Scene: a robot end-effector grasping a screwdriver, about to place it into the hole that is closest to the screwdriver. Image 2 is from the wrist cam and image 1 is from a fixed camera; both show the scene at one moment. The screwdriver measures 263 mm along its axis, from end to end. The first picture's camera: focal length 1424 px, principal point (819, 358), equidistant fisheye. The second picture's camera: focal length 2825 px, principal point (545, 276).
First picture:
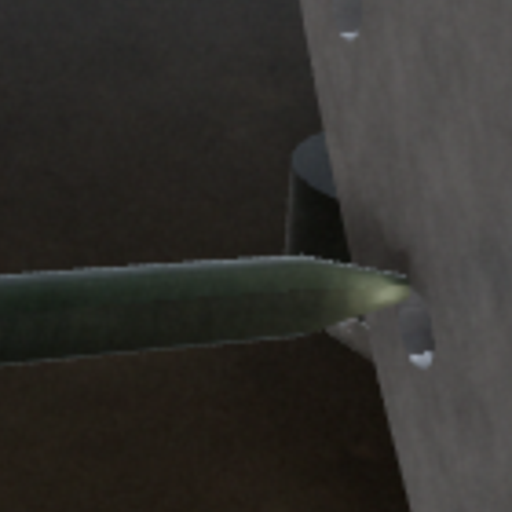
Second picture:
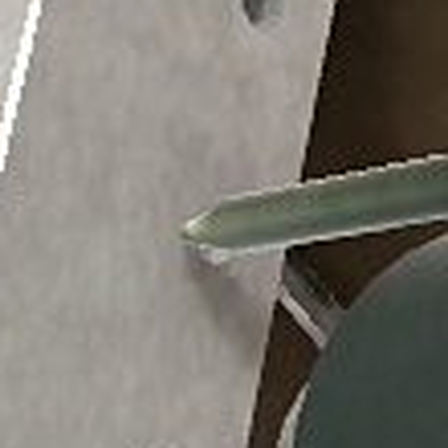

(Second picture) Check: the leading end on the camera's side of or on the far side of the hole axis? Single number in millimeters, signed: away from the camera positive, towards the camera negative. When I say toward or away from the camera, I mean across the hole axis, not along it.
-6
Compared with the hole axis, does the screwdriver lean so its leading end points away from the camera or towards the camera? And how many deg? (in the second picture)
9.6° away
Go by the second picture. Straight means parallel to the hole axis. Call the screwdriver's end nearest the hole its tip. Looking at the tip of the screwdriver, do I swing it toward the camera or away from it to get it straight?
Toward
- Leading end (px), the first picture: (404, 288)
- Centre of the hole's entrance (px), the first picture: (415, 328)
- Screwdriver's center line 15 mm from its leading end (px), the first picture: (228, 301)
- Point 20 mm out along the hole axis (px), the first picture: (184, 378)
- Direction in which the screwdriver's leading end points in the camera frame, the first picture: [0.67, -0.09, 0.74]
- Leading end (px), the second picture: (188, 234)
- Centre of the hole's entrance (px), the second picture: (214, 233)
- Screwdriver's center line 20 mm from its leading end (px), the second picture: (298, 214)
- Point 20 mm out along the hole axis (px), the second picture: (346, 207)
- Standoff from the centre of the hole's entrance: 3 mm
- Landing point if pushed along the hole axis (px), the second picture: (170, 237)
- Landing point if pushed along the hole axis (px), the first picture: (435, 282)
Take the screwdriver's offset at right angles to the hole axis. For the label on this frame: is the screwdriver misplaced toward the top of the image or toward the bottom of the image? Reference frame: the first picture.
Top
